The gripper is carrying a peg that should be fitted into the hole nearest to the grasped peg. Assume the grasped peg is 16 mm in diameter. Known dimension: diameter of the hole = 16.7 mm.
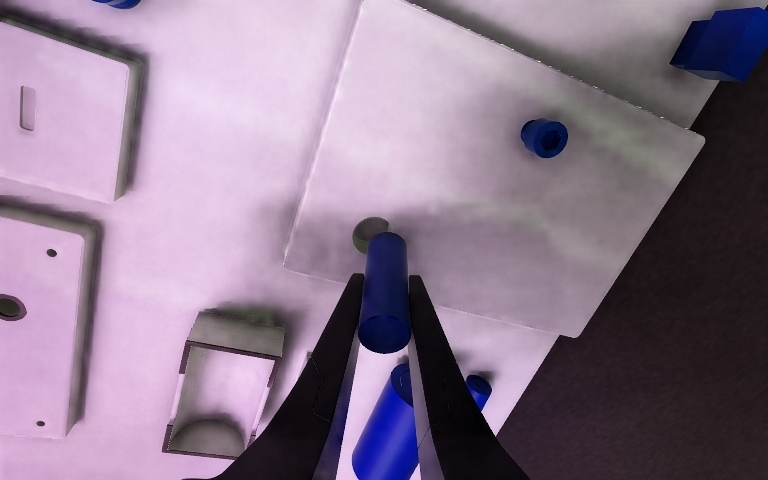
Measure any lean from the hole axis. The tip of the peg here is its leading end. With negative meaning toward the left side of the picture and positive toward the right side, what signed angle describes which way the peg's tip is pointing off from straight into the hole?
+11°

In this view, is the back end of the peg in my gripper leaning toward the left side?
Yes

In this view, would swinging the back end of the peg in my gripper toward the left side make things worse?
Yes

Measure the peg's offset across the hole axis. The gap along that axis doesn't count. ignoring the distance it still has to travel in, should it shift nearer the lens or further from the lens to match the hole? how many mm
nearer the lens, 6 mm

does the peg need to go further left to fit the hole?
yes

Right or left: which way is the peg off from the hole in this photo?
It's off to the right.

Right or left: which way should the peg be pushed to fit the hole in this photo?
It should be pushed to the left.

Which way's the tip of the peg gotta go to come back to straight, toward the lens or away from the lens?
Away

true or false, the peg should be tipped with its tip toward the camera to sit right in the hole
false

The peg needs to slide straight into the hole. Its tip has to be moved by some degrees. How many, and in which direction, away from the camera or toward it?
3 degrees, away from the camera.
